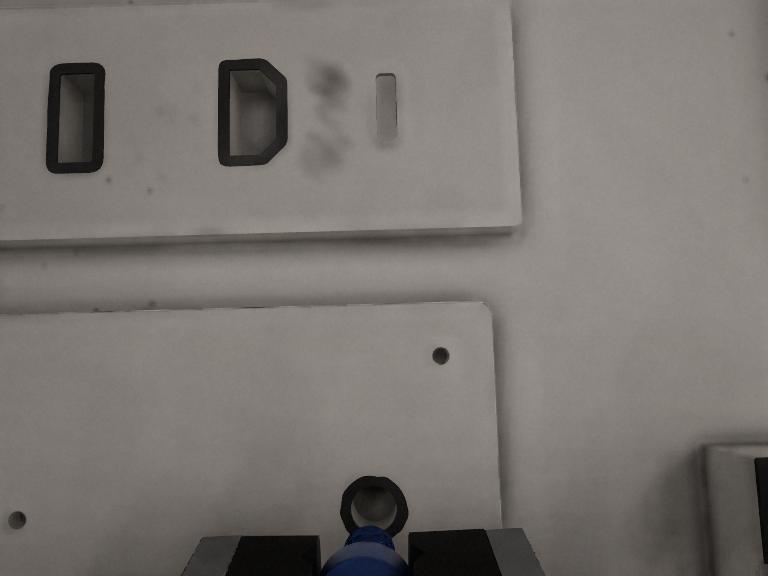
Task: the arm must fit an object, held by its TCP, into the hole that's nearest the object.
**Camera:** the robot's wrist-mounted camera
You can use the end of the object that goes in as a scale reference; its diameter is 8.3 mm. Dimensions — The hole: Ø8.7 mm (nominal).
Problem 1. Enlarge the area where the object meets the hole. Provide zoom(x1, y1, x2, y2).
zoom(310, 416, 470, 576)
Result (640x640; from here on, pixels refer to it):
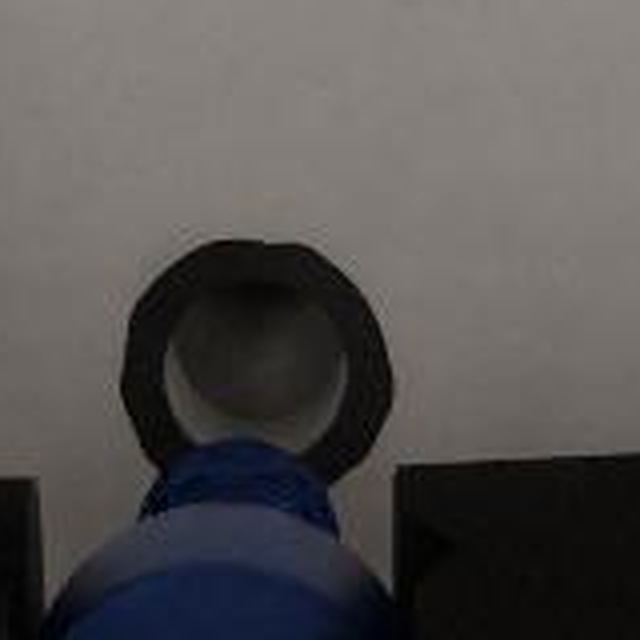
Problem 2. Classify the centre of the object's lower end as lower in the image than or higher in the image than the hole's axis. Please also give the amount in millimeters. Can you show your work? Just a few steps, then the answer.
Leading end at (237, 541), hole at (255, 374)
Gap along the axis ≈ 20.9 mm
Pushed straight in, it lands at (250, 420)
Its miss has a component of 46.6 px down in the image
Scale that way ≈ 21.65 px/mm
Offset = 46.6 / 21.65 = 2.2 mm
So: Lower, 2.2 mm
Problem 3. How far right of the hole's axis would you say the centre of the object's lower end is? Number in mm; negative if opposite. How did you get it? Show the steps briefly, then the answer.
Leading end at (237, 541), hole at (255, 374)
Gap along the axis ≈ 20.9 mm
Pushed straight in, it lands at (250, 420)
Its miss has a component of 5.1 px left
Scale that way ≈ 20.91 px/mm
Offset = 5.1 / 20.91 = 0.2 mm
So: -0.2
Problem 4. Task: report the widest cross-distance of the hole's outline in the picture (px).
191 px
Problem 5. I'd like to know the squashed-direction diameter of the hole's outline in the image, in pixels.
183 px
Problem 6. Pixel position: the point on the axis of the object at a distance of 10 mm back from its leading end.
(230, 611)
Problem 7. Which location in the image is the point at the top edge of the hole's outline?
(255, 278)
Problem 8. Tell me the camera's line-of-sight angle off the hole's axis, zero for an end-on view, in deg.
12 deg
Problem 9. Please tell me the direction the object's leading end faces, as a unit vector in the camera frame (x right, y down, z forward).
[0.00, 0.14, 0.99]
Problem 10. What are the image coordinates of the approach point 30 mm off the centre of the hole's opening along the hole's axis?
(236, 548)
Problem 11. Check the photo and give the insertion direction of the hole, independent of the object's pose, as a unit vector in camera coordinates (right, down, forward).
[0.01, 0.12, 0.99]
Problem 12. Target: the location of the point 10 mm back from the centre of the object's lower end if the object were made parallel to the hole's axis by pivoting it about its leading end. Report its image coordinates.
(229, 617)
